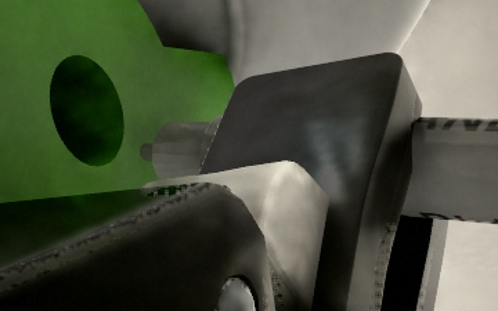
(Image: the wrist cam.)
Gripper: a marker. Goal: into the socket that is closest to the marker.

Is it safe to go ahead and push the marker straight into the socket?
No. Swing the marker's rear end 11 degrees toward the top of the picture and 11 degrees away from the viewer, pivoting on its leading end. Move the marker 8.1 mm toward the top of the picture and 6.1 mm toward the viewer. Then slide it straight in.
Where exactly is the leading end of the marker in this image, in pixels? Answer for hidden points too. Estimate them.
(141, 151)
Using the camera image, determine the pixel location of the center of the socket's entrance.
(89, 110)
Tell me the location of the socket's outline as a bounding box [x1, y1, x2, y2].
[50, 55, 123, 166]
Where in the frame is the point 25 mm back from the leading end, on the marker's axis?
(276, 159)
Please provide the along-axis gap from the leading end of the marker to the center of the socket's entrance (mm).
3.3
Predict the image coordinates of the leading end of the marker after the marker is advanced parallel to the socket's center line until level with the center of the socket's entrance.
(125, 155)
